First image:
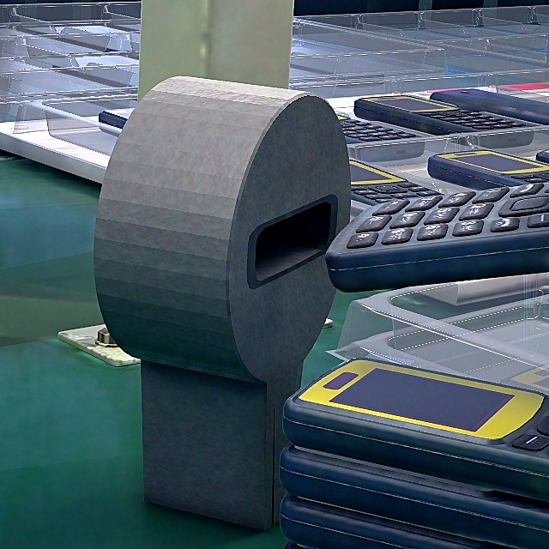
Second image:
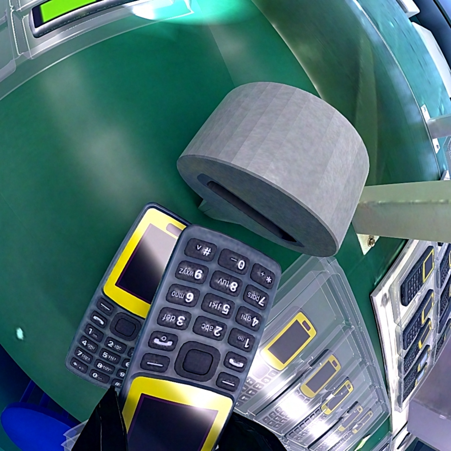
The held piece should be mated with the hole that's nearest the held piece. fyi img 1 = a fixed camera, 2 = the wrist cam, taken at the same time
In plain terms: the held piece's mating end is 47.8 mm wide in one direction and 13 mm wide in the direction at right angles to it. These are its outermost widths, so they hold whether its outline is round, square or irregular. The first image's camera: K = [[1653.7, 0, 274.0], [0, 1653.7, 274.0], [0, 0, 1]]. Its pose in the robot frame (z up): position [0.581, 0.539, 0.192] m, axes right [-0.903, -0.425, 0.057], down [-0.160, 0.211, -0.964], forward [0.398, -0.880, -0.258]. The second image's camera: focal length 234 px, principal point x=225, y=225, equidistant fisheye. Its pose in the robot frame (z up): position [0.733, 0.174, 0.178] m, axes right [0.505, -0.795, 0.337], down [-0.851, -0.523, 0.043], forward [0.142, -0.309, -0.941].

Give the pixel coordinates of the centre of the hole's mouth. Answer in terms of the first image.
x=294, y=240
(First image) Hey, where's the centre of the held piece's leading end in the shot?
x=342, y=248
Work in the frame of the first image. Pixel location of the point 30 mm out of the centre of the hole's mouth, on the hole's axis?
x=396, y=257
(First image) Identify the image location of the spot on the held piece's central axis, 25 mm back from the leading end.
x=430, y=237
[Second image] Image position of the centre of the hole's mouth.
x=253, y=213
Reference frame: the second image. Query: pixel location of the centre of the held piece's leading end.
x=237, y=241
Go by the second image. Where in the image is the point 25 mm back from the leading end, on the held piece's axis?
x=217, y=295
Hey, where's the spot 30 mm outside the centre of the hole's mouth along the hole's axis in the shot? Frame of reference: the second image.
x=219, y=272
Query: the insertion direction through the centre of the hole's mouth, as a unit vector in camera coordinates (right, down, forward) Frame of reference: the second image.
[0.51, -0.85, 0.14]
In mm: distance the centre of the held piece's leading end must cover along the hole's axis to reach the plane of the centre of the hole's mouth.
14.3 mm
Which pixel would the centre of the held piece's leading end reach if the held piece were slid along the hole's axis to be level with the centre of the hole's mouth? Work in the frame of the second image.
x=252, y=213
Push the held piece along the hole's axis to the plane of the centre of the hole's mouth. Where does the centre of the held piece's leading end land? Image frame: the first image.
x=294, y=240
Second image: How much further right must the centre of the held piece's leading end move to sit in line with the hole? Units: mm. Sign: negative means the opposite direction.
0.1
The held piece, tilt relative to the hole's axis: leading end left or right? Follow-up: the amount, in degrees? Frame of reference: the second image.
10.4° left
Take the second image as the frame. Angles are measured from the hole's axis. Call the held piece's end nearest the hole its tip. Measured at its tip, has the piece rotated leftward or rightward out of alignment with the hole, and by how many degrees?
Leftward, 10.4°
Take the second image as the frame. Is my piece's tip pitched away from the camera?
Yes.
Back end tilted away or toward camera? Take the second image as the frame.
toward
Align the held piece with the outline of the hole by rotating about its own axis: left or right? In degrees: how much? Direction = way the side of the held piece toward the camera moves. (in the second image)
6.5° right
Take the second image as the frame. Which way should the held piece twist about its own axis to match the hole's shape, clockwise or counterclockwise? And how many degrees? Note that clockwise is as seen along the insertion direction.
6.5° clockwise
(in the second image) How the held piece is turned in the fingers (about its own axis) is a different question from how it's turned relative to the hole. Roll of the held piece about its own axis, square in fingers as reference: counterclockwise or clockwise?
Counterclockwise
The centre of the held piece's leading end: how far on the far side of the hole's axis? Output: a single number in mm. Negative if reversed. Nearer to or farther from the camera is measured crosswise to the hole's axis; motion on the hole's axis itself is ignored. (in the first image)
-0.1
